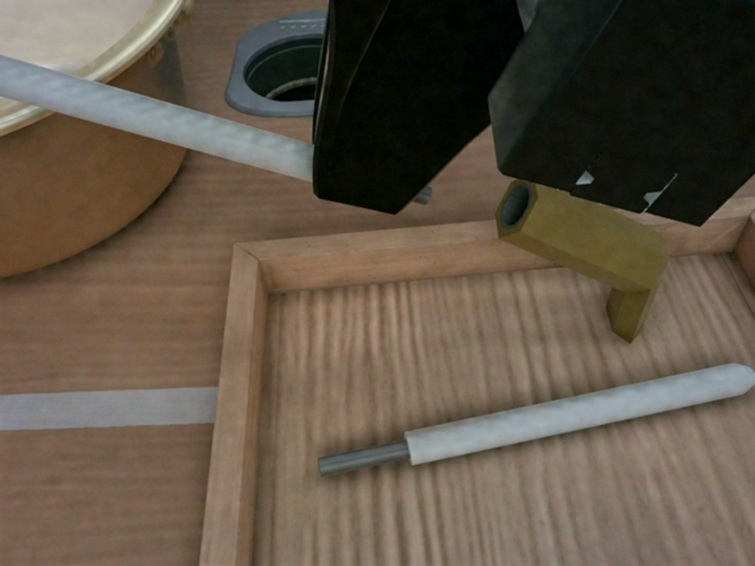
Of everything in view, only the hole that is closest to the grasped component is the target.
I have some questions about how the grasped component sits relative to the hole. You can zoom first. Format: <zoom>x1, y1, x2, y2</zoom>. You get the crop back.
<zoom>410, 140, 570, 300</zoom>
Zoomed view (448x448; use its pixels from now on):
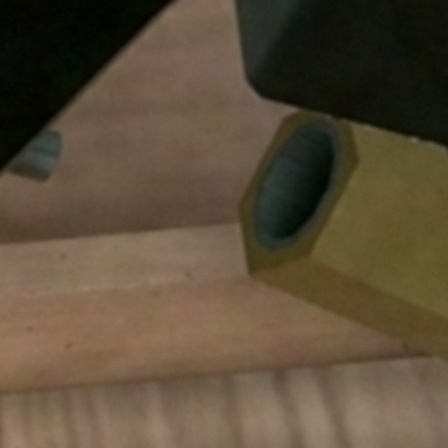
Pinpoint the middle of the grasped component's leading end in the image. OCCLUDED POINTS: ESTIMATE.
[53, 157]
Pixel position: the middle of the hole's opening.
[295, 184]
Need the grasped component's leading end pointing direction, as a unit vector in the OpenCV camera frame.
[0.94, 0.23, 0.24]
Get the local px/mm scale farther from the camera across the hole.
5.9
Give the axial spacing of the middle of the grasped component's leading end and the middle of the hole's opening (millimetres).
18 mm
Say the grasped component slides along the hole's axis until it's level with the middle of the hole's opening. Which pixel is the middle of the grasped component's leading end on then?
[222, 230]
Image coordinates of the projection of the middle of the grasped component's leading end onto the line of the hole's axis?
[120, 105]
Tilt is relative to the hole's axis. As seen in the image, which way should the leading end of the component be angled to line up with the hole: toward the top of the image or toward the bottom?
bottom
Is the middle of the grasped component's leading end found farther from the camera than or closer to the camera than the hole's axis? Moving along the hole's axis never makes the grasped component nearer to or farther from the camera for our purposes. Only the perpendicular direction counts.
Farther
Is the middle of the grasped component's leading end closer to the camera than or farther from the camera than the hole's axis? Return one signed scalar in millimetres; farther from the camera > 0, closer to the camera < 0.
8
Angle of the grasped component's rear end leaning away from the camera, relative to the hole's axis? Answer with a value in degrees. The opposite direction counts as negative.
6
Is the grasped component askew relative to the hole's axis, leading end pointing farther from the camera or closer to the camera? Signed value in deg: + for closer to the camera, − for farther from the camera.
6
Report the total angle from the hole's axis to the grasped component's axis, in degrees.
10°
